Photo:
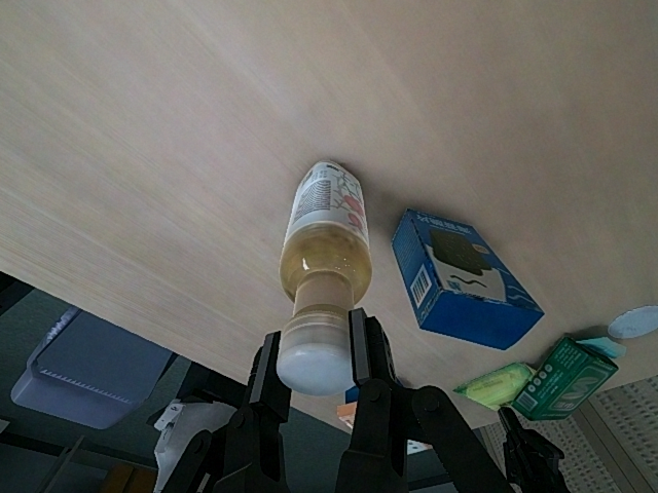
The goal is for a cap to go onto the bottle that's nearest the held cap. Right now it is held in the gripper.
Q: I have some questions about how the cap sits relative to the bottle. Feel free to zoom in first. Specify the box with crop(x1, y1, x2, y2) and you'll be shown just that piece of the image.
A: crop(250, 260, 390, 400)
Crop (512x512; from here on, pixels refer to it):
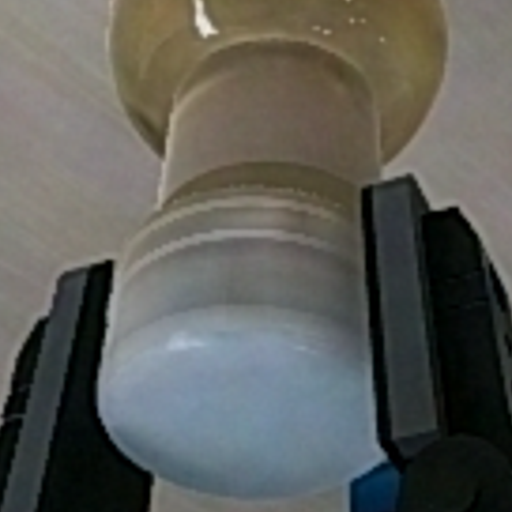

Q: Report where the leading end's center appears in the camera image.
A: (259, 285)

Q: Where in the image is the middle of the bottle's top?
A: (270, 241)

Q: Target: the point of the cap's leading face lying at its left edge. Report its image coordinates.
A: (114, 278)

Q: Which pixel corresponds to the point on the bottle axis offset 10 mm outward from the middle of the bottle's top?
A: (268, 299)

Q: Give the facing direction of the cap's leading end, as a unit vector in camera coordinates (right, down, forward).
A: [0.03, -0.57, 0.82]

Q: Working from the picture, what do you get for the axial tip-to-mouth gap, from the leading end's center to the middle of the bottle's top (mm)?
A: 9.2

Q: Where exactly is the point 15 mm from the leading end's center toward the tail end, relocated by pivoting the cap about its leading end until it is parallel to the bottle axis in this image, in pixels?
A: (255, 384)

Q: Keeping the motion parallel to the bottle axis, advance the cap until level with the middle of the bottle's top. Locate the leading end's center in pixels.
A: (261, 232)

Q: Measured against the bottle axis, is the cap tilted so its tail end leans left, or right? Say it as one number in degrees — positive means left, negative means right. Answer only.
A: 1

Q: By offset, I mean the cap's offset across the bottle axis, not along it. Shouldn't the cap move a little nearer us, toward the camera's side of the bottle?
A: No

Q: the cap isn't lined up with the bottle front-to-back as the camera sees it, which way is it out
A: forward, toward the camera

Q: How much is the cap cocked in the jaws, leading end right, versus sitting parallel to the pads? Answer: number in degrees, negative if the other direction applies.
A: 1
